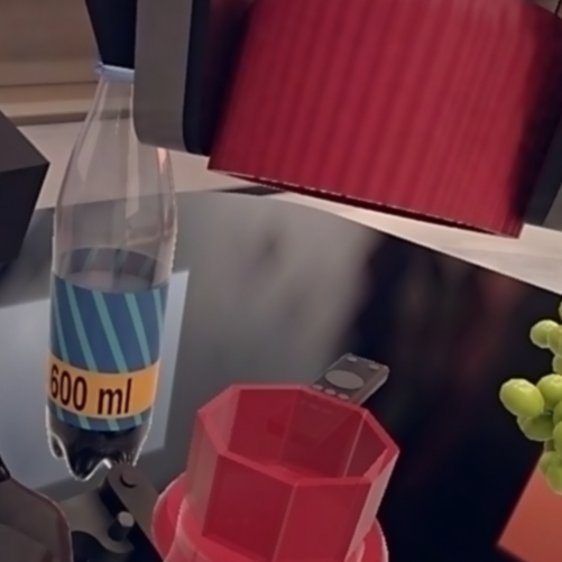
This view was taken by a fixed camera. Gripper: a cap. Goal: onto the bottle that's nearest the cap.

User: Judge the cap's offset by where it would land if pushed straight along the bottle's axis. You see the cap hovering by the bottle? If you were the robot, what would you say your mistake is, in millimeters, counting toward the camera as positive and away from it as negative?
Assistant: +4.7 mm
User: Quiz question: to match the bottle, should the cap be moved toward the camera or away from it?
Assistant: Away from it
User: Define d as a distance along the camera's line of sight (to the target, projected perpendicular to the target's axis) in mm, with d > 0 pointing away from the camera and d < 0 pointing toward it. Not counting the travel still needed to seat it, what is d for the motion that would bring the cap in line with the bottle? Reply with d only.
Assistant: 4.7
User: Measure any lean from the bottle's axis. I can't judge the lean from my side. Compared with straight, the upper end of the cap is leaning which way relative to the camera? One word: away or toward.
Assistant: away
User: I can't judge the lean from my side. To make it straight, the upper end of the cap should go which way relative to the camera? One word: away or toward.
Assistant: toward
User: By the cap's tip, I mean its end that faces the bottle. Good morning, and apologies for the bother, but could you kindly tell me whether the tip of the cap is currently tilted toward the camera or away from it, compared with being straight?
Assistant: Toward
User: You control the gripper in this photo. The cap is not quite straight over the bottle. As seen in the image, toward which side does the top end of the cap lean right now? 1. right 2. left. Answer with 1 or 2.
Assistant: 1
